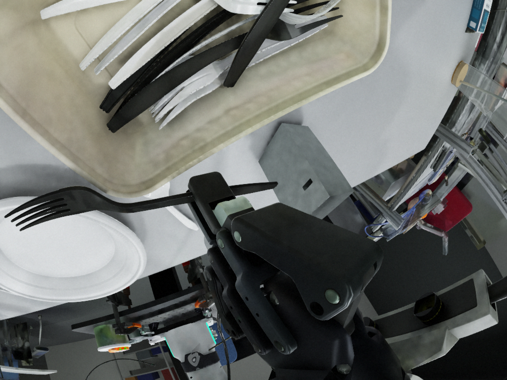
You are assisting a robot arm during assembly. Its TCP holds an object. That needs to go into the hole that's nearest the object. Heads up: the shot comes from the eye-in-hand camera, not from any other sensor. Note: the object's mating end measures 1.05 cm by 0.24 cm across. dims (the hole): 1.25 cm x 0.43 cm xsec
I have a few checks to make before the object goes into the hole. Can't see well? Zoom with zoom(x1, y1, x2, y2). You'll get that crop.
zoom(210, 110, 340, 240)
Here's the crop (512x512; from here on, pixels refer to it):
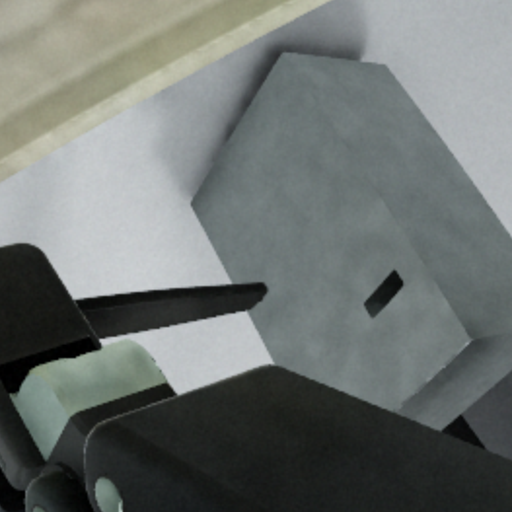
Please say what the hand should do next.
Tilt the object's rear end 2° toward the top of the picture, pivoting on its leading end. Twist it 6° anticlockwise, as seen from its rear end. Shift the object 3 mm toward the bottom of the picture and 3 mm nearer to the camera. Then slide it straight in.
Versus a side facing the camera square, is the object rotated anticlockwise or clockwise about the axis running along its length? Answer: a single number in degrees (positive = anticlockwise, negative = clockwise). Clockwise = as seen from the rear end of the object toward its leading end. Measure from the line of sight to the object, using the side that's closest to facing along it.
25
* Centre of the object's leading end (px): (261, 295)
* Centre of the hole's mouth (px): (383, 294)
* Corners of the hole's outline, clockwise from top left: (394, 268), (405, 285), (372, 320), (363, 304)
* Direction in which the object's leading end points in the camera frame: [0.83, -0.14, 0.54]
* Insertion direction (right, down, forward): [0.84, -0.10, 0.54]
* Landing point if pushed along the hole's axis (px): (371, 283)
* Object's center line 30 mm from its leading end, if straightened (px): (125, 310)
